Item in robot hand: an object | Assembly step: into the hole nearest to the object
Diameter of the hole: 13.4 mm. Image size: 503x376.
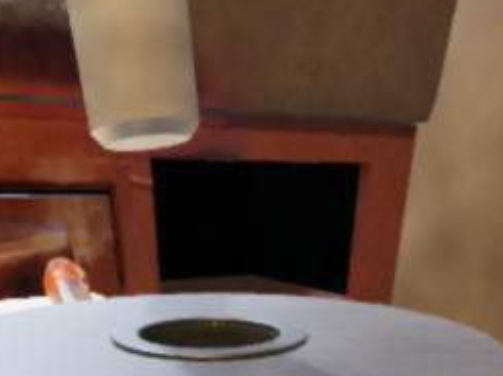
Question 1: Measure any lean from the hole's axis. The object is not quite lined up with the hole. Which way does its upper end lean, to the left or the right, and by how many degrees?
To the left, 5.4°
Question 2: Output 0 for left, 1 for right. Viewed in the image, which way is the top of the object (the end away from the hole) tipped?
0
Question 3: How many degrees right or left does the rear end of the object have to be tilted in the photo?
5.4° right.
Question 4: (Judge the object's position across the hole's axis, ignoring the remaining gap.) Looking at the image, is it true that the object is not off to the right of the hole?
Yes
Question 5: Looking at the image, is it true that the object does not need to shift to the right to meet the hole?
No
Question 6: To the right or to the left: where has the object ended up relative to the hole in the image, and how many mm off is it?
To the left, 5 mm
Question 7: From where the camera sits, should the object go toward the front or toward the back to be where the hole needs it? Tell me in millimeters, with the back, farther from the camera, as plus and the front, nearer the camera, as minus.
-8 mm
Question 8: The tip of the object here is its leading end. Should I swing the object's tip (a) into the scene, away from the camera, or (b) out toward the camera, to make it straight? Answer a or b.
a
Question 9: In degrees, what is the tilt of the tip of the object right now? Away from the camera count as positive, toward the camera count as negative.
-3.9°
